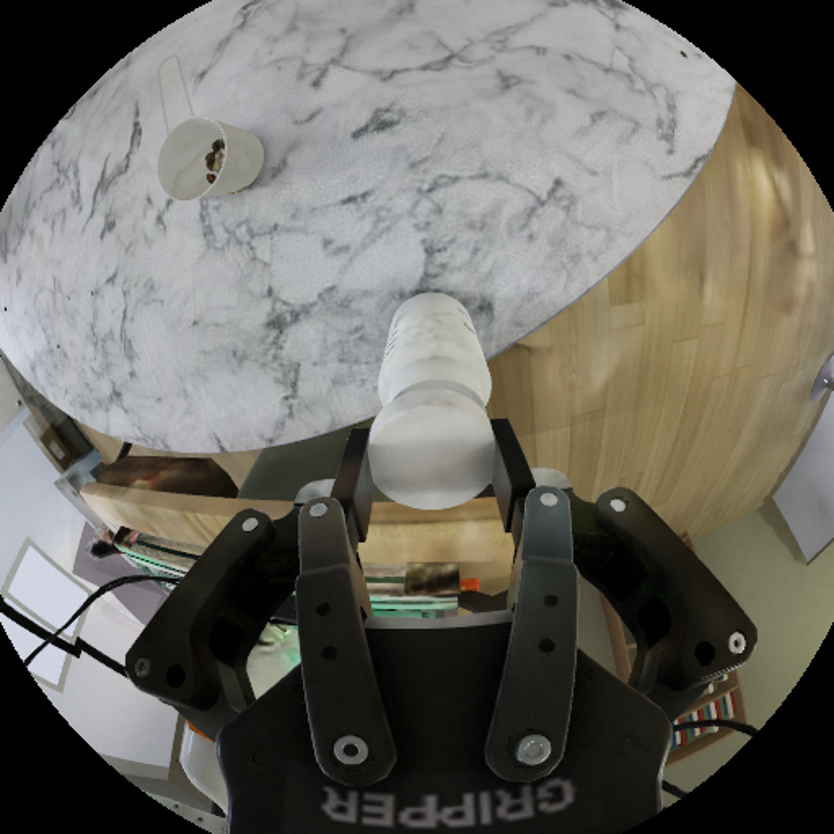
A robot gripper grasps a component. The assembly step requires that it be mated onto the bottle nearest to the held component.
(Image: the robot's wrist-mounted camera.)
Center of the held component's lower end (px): (431, 444)
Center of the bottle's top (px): (436, 422)
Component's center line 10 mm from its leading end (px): (432, 460)
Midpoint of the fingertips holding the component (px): (431, 442)
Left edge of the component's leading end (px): (370, 445)
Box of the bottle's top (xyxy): [386, 379, 487, 457]
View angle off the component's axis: 36°
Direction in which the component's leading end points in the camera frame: [0.02, -0.52, 0.86]
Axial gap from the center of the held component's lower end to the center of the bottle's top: 10.6 mm
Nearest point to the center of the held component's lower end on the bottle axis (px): (437, 440)
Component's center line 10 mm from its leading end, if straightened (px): (432, 463)
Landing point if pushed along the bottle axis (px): (431, 425)
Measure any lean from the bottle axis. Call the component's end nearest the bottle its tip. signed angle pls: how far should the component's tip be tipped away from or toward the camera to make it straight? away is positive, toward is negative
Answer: -8°
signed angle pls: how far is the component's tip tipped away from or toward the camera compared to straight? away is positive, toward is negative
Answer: +8°
